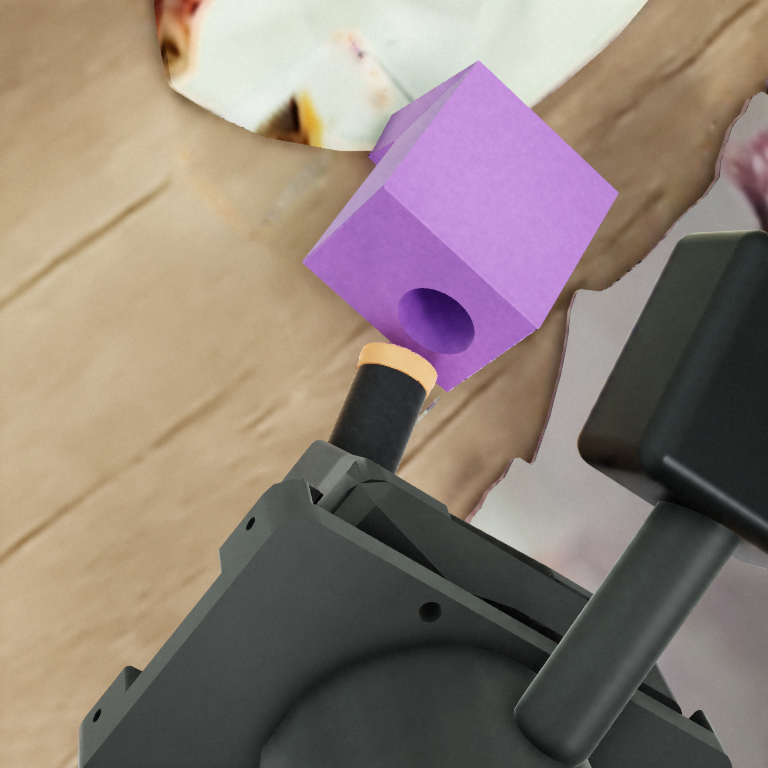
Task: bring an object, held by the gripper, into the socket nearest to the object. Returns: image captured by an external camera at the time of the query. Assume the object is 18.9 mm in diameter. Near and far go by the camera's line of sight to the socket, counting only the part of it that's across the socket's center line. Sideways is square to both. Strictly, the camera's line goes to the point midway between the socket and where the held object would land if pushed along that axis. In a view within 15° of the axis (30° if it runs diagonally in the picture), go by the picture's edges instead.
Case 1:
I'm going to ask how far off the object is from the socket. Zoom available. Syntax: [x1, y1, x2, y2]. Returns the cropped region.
[320, 260, 570, 510]
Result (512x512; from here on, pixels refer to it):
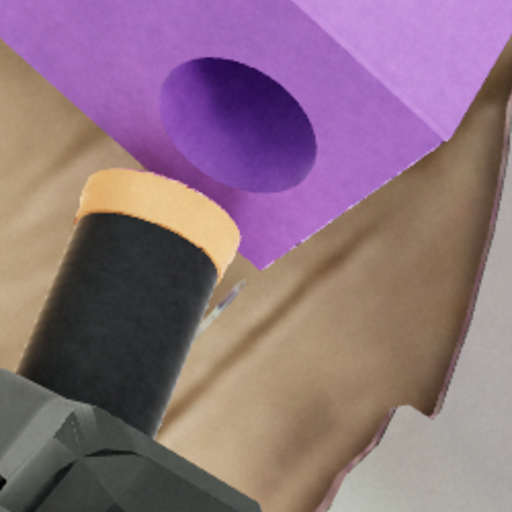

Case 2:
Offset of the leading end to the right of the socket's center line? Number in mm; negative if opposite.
-2

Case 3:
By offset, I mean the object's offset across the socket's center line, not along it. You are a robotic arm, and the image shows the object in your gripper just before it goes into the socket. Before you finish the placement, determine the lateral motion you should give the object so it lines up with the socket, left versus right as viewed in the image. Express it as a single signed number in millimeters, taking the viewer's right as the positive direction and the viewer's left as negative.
+2 mm

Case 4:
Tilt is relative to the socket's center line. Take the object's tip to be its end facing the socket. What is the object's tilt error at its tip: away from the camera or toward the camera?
The tip is off by 17° toward the camera.

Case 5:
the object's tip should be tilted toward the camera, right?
no

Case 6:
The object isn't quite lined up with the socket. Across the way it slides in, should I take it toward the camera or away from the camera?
toward

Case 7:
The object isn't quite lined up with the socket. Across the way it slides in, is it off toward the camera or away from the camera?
away

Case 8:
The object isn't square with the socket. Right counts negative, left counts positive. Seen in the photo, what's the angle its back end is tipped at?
-10°
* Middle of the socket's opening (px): (236, 126)
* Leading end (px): (164, 208)
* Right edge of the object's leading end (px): (239, 241)
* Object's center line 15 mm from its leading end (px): (118, 321)
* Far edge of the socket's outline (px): (205, 174)
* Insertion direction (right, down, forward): [0.43, -0.64, 0.63]
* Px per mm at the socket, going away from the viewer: 5.9
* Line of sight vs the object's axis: 67°
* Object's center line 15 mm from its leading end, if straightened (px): (108, 293)
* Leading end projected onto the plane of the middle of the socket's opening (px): (184, 178)
